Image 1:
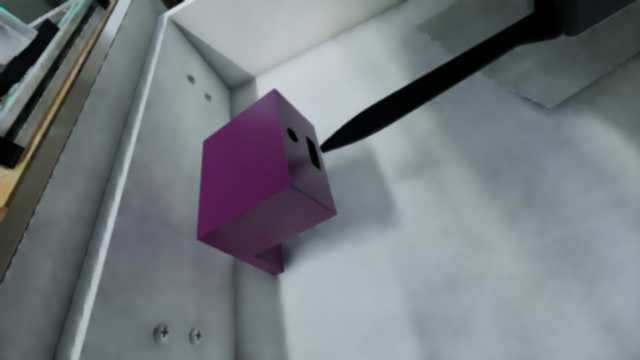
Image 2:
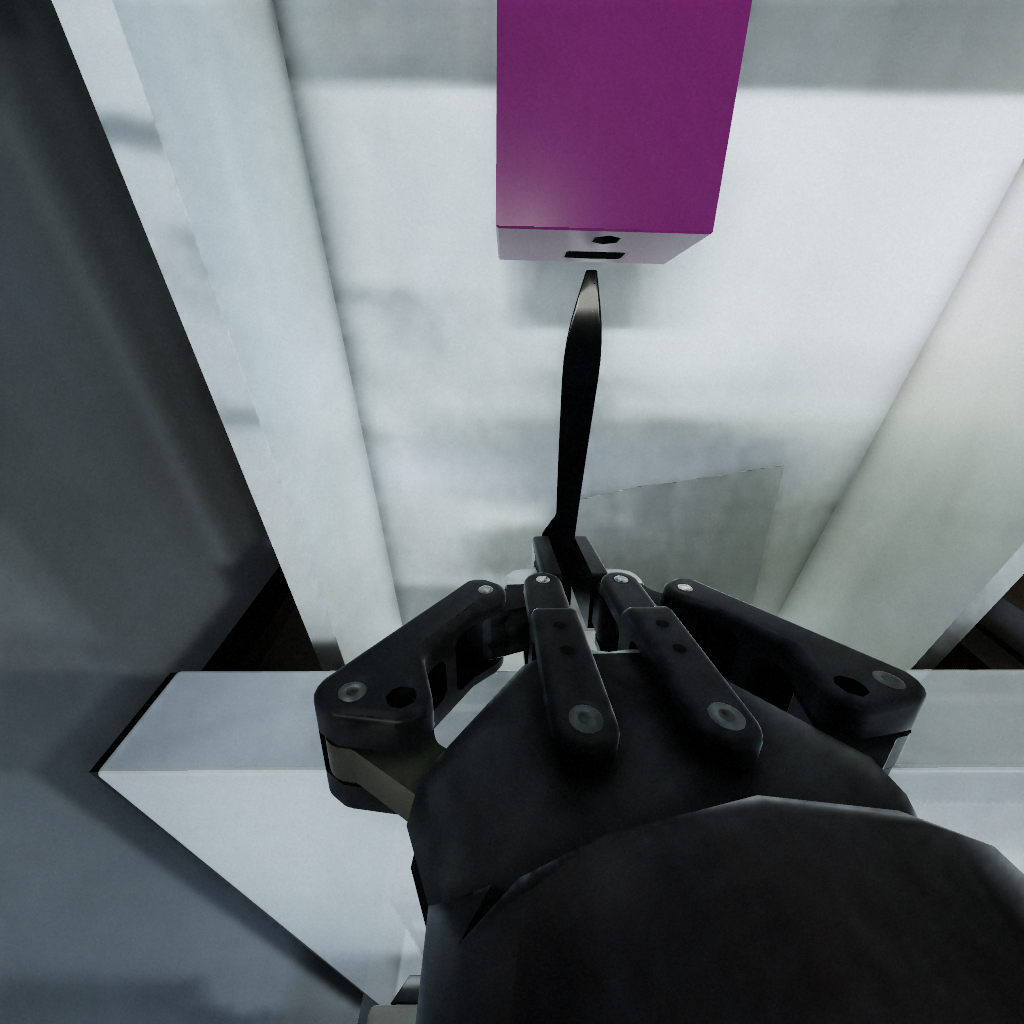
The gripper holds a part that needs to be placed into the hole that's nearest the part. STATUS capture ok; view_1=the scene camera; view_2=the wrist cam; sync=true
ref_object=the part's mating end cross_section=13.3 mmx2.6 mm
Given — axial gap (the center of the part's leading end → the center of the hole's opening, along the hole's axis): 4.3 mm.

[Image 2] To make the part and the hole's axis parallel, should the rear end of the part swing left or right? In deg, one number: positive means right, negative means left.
1
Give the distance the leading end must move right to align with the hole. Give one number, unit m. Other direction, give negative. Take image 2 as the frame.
0.0004
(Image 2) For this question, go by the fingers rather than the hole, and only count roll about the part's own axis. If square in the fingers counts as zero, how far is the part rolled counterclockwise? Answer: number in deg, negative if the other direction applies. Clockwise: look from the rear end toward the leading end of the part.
10
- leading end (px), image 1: [321, 149]
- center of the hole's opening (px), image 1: [313, 153]
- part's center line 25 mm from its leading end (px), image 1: [365, 123]
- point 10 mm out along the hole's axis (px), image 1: [330, 143]
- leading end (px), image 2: [591, 270]
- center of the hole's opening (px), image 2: [593, 255]
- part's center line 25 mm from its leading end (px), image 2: [583, 350]
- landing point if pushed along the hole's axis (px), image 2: [592, 255]
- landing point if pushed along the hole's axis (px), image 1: [314, 154]
